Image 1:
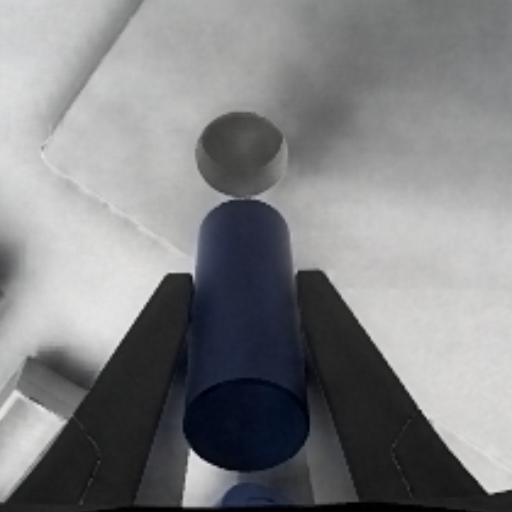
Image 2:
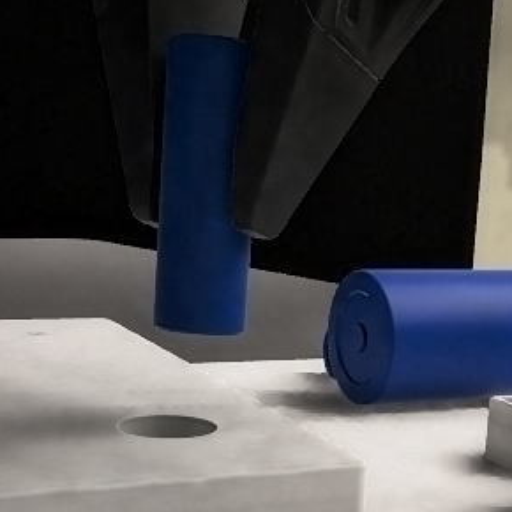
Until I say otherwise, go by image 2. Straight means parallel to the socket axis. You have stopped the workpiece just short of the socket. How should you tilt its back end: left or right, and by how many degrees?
Left, 2°
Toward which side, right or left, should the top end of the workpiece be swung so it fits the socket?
left
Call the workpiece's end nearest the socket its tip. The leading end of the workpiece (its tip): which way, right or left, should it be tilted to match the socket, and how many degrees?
Right, 2°
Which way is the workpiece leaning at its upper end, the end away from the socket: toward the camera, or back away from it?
Back away from it
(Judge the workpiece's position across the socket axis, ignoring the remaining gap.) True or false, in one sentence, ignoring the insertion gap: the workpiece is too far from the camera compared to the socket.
True, it is too far from the camera.
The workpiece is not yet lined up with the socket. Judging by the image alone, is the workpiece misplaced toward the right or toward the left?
Toward the right
